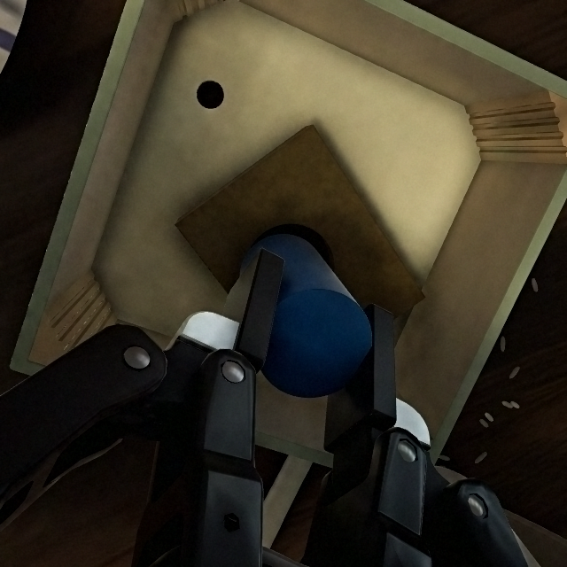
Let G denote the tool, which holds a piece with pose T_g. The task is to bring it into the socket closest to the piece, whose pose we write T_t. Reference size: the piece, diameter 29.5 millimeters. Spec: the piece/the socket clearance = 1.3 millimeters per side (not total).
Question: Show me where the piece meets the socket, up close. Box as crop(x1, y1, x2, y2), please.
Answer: crop(170, 150, 390, 370)
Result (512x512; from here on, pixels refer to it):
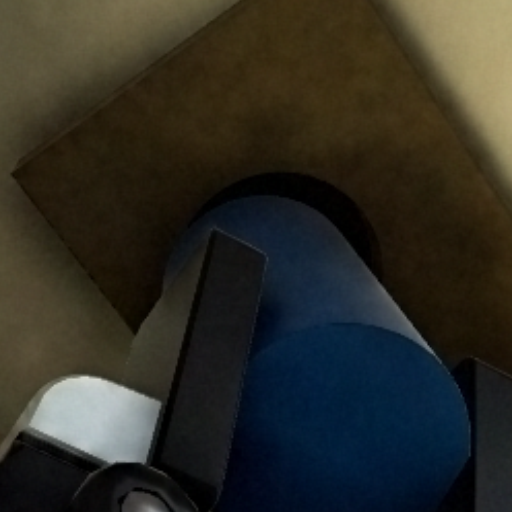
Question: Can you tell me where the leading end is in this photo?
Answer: (260,290)
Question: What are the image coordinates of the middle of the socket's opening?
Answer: (279,276)
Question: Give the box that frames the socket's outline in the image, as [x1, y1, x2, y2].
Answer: [175, 172, 382, 376]
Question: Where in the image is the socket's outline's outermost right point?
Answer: (383,274)
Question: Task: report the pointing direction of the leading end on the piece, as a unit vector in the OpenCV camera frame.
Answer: [-0.14, -0.31, 0.94]
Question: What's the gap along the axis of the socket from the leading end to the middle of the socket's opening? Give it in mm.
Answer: Unclear when looking along the axis: probably 0 to 19 mm. A side view would help.
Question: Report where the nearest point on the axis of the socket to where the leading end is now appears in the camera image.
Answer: (282,281)
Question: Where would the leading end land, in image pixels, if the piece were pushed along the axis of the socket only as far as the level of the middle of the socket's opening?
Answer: (258,285)
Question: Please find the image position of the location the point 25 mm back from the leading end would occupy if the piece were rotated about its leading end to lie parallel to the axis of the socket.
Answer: (280,332)
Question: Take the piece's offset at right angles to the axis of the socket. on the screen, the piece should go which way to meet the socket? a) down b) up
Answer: b
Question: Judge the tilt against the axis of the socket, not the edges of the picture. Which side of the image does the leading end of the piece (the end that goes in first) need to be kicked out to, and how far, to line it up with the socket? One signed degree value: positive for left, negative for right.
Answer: -2°
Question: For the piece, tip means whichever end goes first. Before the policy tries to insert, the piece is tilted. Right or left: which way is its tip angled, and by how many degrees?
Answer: Left, 2 degrees
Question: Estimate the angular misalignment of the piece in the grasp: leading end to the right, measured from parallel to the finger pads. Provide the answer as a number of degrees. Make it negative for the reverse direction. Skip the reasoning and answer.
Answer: -1
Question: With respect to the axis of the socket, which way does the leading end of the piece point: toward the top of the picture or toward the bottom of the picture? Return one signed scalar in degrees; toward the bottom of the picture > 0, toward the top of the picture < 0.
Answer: -4
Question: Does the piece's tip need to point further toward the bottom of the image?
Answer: Yes
